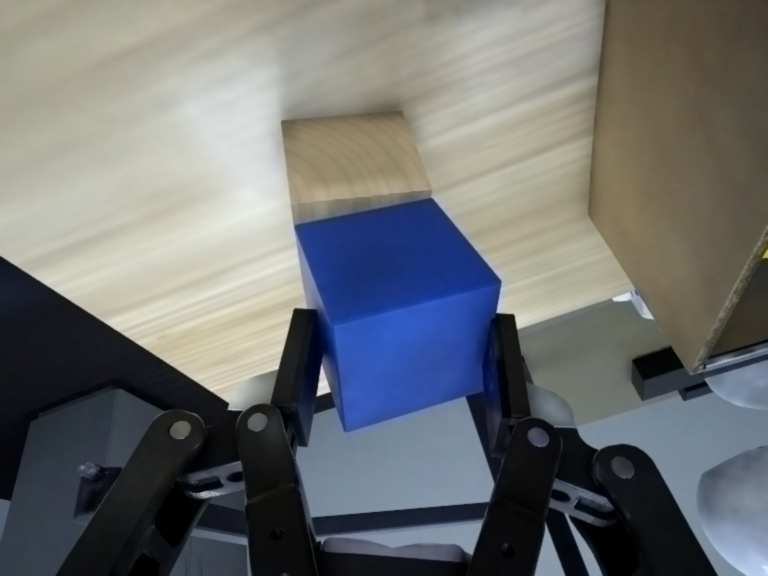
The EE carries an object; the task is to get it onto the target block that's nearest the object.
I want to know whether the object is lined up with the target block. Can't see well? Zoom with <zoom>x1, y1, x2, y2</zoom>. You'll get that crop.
<zoom>160, 120, 510, 470</zoom>
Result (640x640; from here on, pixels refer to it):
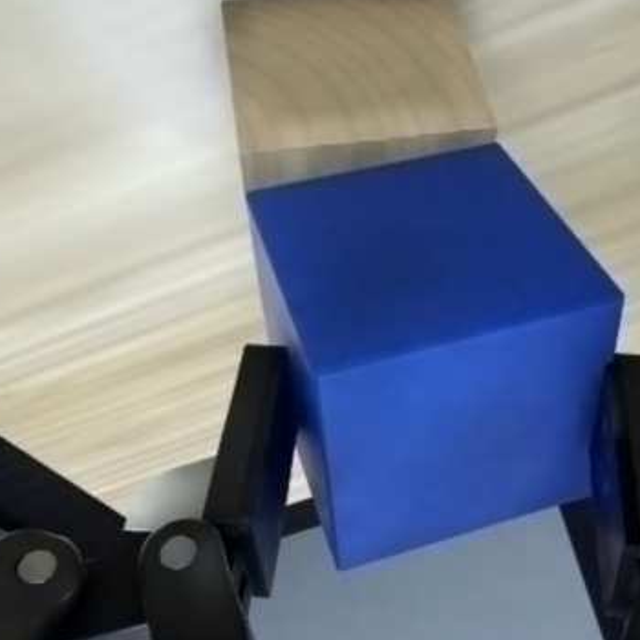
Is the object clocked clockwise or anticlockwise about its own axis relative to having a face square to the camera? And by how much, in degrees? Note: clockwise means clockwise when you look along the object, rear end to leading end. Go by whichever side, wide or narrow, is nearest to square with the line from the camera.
19° clockwise
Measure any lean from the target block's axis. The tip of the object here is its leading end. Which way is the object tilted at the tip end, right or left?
Left
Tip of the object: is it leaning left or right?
Left.
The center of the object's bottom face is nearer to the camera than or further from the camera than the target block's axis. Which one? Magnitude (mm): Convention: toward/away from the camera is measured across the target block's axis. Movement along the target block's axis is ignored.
0 mm
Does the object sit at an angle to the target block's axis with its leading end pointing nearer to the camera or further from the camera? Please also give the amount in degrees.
10° further
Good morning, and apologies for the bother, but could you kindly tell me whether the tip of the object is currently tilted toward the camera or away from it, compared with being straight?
Away
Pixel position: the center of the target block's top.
x=371, y=229
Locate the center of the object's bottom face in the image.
x=380, y=268
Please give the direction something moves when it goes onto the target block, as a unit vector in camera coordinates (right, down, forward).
[-0.19, -0.78, 0.60]
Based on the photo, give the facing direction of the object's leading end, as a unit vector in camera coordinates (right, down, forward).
[-0.33, -0.61, 0.72]
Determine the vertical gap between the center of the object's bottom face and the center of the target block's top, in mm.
11
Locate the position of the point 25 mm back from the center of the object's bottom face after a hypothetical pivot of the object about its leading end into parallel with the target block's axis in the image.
x=403, y=366
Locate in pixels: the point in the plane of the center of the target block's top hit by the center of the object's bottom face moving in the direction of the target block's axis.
x=371, y=231
